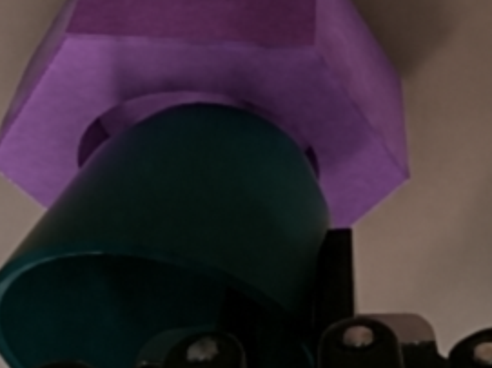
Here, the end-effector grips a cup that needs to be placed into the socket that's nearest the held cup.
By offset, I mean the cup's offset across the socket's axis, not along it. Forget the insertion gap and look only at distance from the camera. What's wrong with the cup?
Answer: Too close to the camera.
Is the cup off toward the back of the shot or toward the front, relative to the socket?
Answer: Toward the front
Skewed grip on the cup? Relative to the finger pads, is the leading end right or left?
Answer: Right
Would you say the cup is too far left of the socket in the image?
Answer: No
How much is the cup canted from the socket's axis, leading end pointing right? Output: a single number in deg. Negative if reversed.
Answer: +9
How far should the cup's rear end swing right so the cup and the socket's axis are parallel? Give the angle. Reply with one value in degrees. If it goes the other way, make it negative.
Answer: +9
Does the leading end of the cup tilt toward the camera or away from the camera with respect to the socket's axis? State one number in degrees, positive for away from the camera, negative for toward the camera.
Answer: +5
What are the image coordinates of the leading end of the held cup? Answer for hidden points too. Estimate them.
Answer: (221, 173)
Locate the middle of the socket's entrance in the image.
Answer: (199, 171)
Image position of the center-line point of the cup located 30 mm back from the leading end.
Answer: (179, 290)
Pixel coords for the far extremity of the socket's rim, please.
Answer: (190, 236)
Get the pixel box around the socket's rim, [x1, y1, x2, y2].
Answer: [77, 92, 318, 237]
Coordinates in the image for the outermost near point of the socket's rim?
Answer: (210, 92)
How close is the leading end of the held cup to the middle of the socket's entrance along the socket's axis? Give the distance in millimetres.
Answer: 5.8 mm
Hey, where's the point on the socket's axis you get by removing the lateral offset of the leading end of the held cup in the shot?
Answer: (196, 192)
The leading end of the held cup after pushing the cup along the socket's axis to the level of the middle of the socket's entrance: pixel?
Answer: (224, 153)
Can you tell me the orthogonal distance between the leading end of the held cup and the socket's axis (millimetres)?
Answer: 9.9 mm
